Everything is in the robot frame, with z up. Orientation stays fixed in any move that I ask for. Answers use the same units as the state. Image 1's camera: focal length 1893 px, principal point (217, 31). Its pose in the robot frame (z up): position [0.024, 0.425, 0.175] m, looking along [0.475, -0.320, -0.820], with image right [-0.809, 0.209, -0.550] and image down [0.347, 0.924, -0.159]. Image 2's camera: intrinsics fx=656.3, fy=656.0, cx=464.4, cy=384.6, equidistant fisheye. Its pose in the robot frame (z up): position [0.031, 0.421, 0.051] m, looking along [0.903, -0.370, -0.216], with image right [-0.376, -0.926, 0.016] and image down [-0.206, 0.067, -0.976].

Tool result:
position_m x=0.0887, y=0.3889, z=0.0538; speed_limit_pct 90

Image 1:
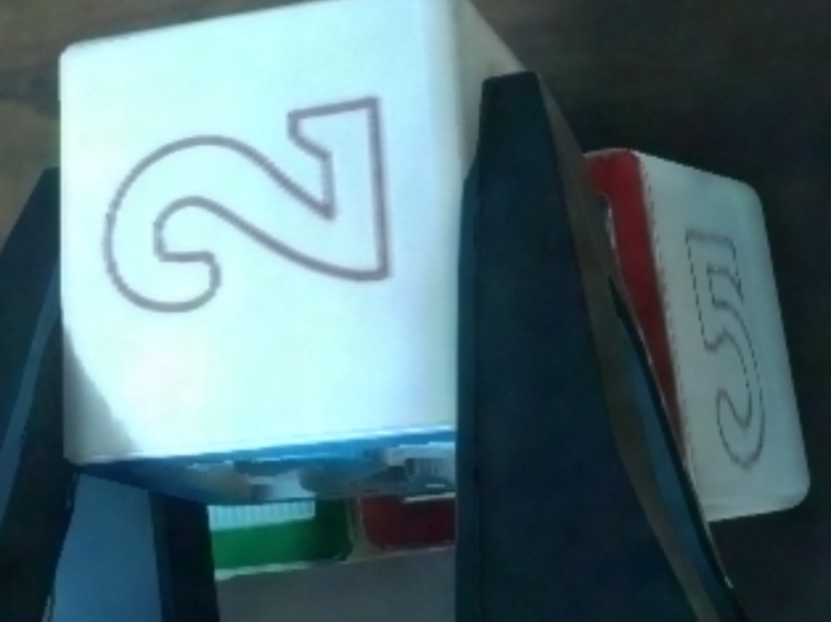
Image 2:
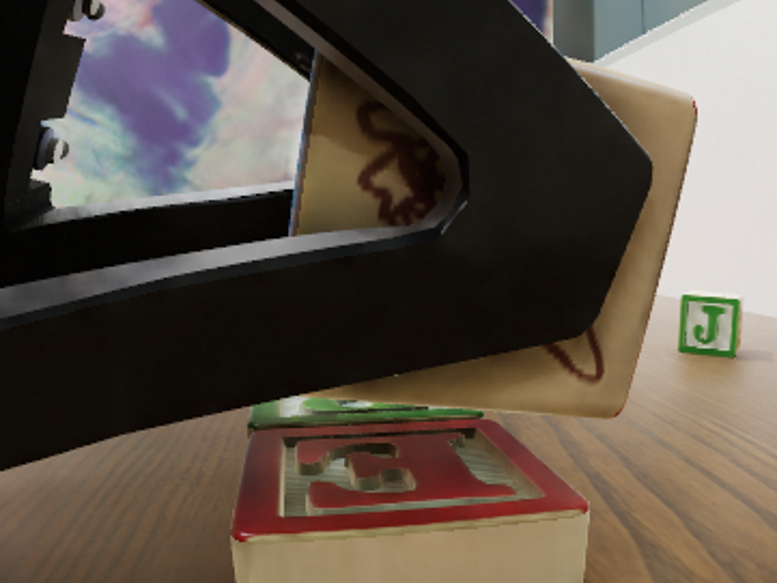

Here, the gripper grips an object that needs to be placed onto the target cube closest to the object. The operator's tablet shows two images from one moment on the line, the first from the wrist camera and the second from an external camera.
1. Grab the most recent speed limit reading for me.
90%
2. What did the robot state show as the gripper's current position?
x=0.0887, y=0.3889, z=0.0538
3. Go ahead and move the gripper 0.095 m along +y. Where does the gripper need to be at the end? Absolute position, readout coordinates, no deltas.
x=0.0887, y=0.4839, z=0.0538
